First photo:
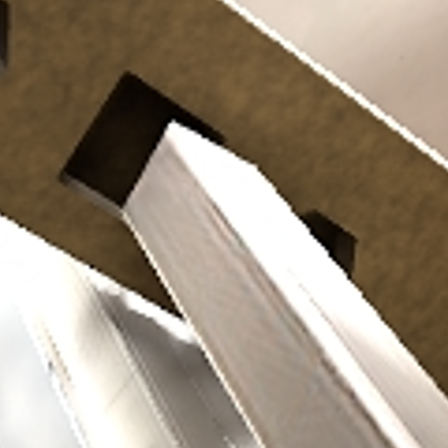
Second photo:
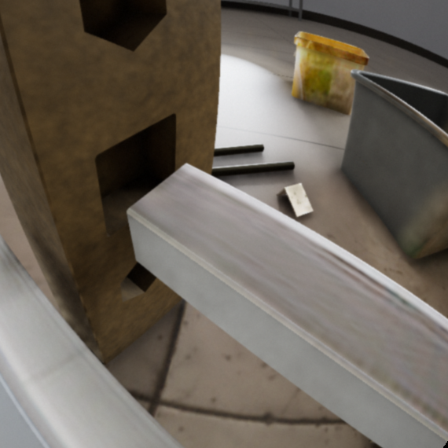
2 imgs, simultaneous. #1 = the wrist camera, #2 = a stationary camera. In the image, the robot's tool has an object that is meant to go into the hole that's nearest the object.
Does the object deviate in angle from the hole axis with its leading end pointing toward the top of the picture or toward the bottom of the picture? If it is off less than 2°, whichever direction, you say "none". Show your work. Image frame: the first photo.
Leading end at [189, 190]
50 mm back along its center line: [247, 272]
If it were straight, that would be at [253, 273]
The difference has a component of 1.4 px toward the top of the picture
At about 4.68 px/mm, that's 1.4 / 4.68 = 0.3 mm
Its back end leans asin(0.3 / 50) = 0° that way
So: none

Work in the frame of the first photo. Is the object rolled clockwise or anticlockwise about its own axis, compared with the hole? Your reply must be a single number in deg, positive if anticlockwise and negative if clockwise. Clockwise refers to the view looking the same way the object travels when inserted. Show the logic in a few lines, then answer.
Across its leading end, its midline runs from [164, 235] to [215, 144]
Matched to the hole, that would run from [161, 233] to [219, 147]
So it's rolled about 5° anticlockwise
So: +5

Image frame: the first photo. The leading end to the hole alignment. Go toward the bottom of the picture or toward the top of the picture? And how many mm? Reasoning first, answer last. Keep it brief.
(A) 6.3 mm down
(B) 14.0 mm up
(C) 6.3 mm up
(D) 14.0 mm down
Leading end at [189, 190], hole at [143, 158]
Gap along the axis ≈ 6.9 mm
Pushed straight in, it lands at [182, 180]
Its miss has a component of 27.3 px toward the bottom of the picture
Scale that way ≈ 4.36 px/mm
Offset = 27.3 / 4.36 = 6.3 mm
So: C
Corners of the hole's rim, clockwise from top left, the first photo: [126, 68], [228, 138], [158, 242], [55, 179]
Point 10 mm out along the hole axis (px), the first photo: [153, 173]
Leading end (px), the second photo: [161, 213]
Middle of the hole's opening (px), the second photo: [142, 176]
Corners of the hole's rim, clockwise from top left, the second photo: [94, 156], [176, 112], [174, 189], [107, 238]
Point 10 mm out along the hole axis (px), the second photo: [169, 192]
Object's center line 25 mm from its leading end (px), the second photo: [233, 261]
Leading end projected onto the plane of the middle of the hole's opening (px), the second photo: [144, 202]
